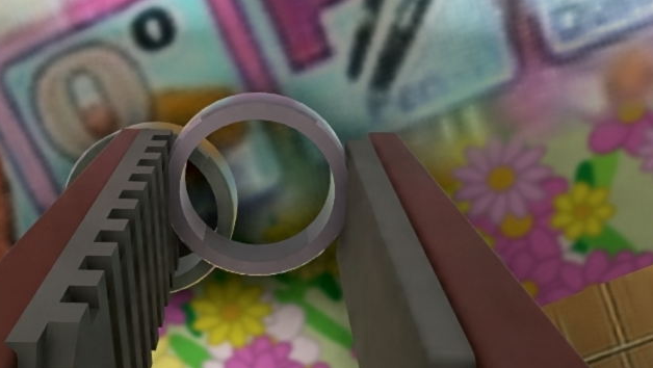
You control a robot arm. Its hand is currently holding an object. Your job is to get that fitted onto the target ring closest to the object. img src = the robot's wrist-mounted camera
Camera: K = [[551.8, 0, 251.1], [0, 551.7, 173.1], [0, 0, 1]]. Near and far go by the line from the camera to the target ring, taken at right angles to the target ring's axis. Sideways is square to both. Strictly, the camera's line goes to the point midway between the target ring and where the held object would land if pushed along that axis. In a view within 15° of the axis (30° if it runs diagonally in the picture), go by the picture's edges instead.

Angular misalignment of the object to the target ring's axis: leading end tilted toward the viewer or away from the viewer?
toward

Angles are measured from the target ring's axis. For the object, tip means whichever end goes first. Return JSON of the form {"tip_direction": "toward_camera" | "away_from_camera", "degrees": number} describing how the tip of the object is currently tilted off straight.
{"tip_direction": "toward_camera", "degrees": 8.1}

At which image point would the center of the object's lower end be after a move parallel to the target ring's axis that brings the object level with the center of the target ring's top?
x=257, y=176

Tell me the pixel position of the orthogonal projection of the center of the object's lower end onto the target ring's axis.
x=144, y=219

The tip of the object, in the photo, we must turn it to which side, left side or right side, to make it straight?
right

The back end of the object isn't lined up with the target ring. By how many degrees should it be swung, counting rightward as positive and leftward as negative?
-4.3°

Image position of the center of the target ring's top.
x=147, y=214

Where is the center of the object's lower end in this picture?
x=257, y=180

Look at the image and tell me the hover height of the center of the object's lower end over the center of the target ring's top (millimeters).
2.1

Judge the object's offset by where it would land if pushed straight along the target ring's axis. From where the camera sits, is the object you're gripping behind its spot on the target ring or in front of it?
In front

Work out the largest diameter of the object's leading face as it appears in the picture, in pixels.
180

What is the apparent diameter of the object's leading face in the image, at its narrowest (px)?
166
